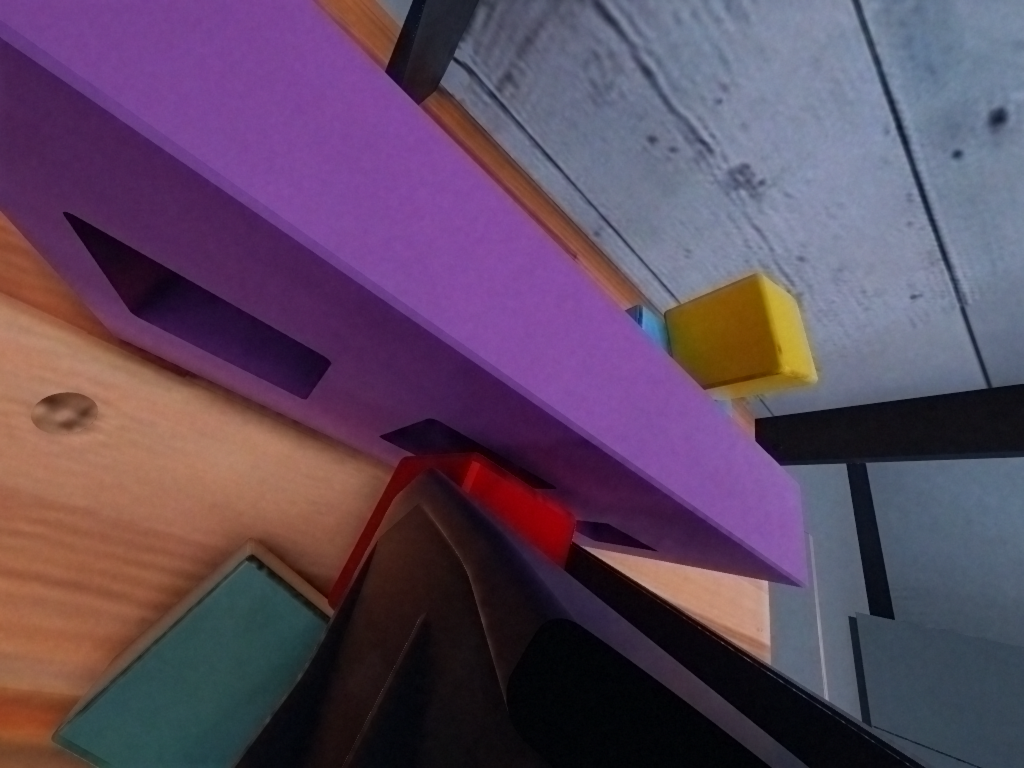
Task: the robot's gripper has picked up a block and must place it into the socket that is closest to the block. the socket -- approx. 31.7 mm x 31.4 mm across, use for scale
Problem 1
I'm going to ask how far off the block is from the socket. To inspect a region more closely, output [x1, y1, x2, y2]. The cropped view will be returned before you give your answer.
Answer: [300, 190, 750, 640]
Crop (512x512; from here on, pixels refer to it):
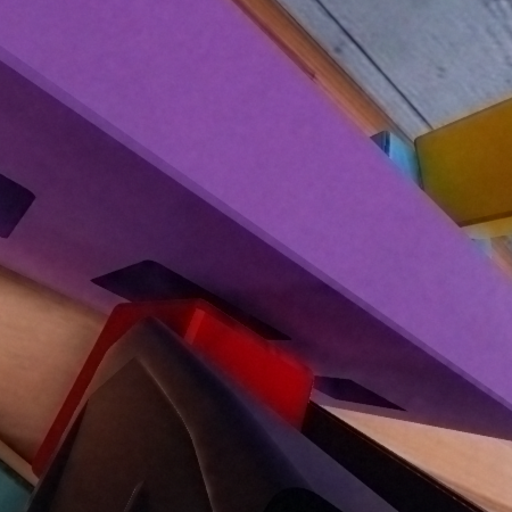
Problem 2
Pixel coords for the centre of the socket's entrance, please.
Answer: (184, 308)
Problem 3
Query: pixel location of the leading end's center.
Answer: (212, 333)
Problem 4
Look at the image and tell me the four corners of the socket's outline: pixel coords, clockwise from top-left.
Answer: (88, 280), (150, 258), (295, 340), (205, 338)
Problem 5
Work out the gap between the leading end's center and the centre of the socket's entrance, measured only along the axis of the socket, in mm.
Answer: 3.1 mm
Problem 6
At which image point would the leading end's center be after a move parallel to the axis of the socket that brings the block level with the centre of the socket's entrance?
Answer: (217, 318)
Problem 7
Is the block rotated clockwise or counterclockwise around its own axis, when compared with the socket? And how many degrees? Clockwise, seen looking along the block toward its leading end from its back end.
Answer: clockwise, 5°
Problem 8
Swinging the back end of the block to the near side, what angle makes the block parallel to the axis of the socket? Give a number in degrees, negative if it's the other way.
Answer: -1
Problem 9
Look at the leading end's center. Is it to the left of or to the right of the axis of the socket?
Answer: right
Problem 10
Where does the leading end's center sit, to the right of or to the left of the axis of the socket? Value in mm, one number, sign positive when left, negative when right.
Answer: -6.8
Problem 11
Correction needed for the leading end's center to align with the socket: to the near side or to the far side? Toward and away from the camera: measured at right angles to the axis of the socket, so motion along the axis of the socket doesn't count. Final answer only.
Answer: far side
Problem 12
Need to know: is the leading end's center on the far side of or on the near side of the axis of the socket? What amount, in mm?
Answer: near side, 1.9 mm
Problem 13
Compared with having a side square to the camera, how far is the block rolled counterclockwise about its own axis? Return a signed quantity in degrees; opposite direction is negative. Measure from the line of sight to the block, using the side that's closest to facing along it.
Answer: -35
